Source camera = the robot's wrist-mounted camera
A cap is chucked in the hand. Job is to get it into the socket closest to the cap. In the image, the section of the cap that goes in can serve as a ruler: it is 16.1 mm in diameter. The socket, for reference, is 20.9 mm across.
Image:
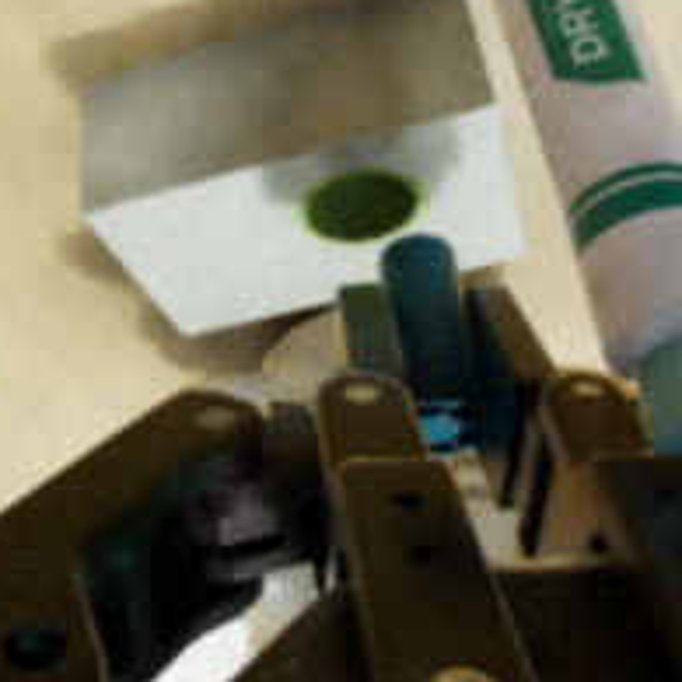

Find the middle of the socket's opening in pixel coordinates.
x=361, y=209

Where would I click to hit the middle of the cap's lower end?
x=417, y=257

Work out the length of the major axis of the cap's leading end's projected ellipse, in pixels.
78 px

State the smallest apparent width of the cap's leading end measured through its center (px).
49 px

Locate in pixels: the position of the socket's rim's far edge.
x=368, y=240

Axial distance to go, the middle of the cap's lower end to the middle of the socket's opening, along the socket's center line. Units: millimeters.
11.1 mm

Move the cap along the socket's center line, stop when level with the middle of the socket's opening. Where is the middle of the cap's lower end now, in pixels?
x=407, y=207

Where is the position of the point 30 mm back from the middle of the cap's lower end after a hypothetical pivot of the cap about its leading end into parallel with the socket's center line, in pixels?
x=445, y=410

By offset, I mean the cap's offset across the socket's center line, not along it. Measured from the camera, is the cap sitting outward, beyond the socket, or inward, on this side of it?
Outward

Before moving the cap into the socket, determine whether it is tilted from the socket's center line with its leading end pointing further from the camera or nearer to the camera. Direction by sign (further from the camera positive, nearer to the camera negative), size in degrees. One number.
7

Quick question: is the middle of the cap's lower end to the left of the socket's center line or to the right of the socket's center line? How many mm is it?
right, 8.4 mm

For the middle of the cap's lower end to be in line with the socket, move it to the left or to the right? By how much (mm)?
left, 8.4 mm

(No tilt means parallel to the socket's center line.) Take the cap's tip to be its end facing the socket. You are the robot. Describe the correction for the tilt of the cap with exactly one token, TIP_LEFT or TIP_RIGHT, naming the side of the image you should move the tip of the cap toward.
TIP_LEFT

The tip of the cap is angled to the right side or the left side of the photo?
It is angled to the right side.

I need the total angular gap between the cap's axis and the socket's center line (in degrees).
8 degrees
